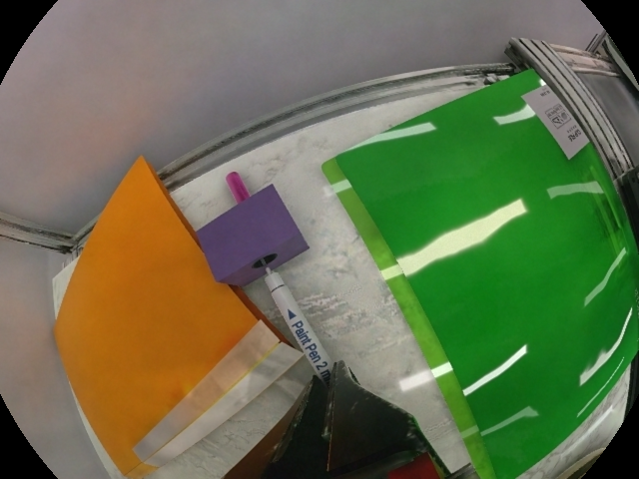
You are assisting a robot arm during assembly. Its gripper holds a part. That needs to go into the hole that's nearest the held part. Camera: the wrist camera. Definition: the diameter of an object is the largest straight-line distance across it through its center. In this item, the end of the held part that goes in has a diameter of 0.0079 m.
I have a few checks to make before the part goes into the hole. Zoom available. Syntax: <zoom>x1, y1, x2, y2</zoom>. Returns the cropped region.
<zoom>230, 230, 330, 330</zoom>
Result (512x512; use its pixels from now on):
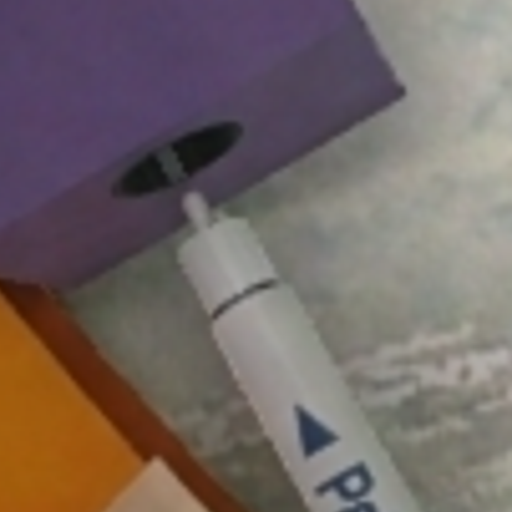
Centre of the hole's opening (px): (177, 161)
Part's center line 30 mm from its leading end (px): (327, 445)
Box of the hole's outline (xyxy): [119, 127, 234, 194]
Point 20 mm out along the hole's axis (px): (266, 328)
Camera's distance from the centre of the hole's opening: 13.2 cm
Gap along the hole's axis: 3.6 mm
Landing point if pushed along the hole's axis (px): (173, 163)
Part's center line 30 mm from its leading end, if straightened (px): (327, 447)
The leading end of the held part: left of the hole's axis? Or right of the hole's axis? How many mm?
Left, 0.5 mm
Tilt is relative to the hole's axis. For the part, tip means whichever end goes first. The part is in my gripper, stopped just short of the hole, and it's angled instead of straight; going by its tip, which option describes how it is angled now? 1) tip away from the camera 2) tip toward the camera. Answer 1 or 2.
1
